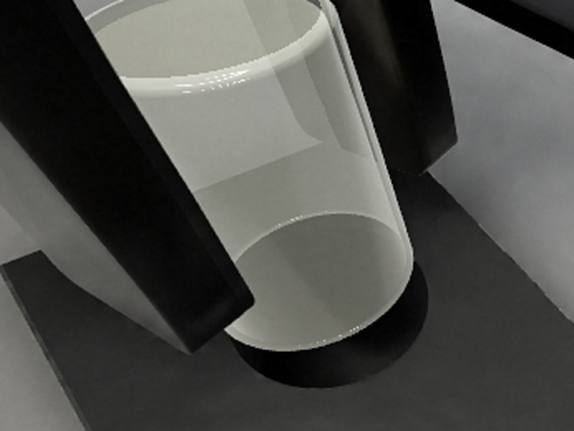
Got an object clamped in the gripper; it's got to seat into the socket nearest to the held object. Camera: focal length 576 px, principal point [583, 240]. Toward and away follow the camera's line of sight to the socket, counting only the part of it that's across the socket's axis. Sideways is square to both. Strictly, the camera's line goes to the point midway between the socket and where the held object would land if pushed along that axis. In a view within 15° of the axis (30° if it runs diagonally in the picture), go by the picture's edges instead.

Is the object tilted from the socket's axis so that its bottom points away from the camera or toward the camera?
toward

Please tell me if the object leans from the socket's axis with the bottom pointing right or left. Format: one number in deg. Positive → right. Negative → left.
8

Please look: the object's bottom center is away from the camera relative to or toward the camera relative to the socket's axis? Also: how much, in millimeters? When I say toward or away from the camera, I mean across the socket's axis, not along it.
away, 1.6 mm

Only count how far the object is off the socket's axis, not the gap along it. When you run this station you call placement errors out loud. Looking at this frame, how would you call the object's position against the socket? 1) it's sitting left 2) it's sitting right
1

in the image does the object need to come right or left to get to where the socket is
right
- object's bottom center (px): [317, 273]
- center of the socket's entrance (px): [332, 300]
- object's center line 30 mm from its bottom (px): [217, 54]
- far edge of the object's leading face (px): [307, 214]
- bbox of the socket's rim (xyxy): [227, 227, 428, 388]
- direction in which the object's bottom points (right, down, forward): [-0.03, 0.70, 0.71]
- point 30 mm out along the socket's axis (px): [298, 136]
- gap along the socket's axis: 4.8 mm
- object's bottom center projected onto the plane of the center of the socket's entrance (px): [322, 292]
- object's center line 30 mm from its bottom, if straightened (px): [274, 85]
